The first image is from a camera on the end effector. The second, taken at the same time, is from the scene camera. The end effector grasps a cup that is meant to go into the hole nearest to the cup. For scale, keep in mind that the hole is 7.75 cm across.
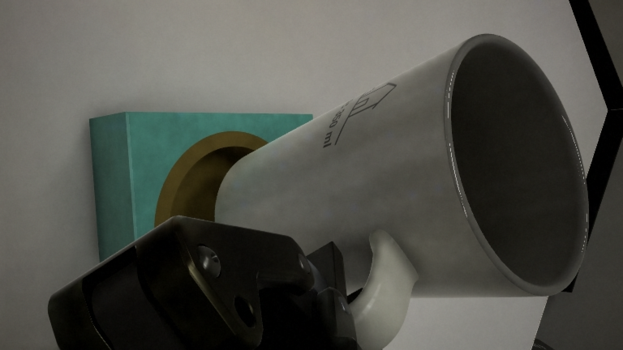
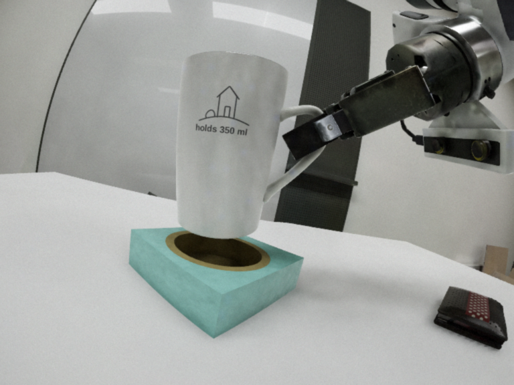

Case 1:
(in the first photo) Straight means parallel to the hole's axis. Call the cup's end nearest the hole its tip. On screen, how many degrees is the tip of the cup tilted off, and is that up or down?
11°, down

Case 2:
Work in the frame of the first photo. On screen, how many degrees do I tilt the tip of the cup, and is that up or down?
11°, up

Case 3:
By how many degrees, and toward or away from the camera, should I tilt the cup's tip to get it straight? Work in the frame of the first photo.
4 degrees, toward the camera.

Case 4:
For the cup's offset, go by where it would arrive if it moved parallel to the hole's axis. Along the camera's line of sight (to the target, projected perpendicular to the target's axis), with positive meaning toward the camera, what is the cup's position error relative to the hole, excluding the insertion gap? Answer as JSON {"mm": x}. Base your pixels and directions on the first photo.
{"mm": -5.0}

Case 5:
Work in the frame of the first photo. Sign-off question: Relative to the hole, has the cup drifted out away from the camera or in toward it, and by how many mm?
Out away from the camera, 5.0 mm

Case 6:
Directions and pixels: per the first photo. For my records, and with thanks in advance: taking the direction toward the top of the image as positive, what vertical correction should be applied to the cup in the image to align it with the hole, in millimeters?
-1.9 mm
